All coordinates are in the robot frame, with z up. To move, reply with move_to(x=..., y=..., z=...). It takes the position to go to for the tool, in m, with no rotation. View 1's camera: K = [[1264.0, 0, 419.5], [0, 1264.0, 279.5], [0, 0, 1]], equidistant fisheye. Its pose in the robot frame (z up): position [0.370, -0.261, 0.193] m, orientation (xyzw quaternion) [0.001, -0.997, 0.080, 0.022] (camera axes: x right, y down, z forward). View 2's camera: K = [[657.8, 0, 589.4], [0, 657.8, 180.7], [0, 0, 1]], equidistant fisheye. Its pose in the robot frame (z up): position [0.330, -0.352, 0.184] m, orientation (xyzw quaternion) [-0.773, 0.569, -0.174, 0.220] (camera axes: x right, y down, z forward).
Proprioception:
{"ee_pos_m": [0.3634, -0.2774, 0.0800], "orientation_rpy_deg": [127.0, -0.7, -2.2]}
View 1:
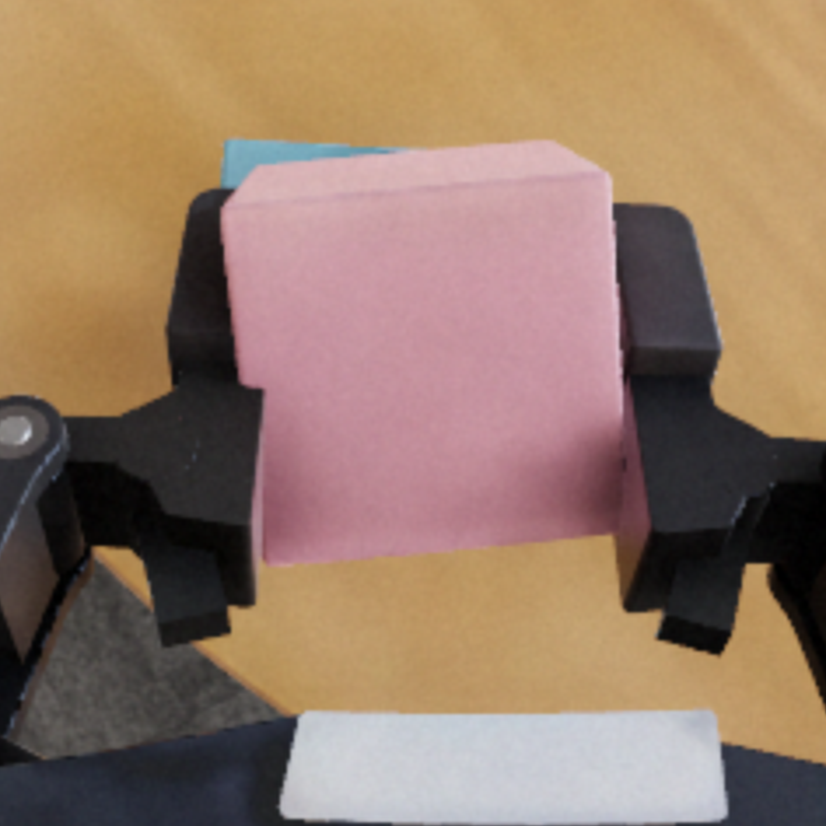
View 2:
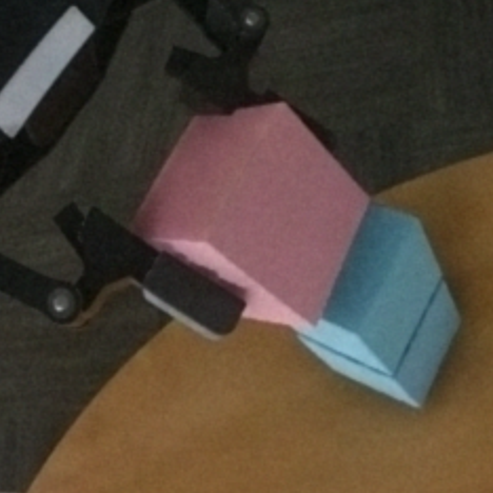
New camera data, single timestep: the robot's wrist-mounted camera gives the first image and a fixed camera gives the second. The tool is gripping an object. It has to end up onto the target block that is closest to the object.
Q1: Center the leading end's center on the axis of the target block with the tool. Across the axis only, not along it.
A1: move_to(x=0.3701, y=-0.2804, z=0.0800)
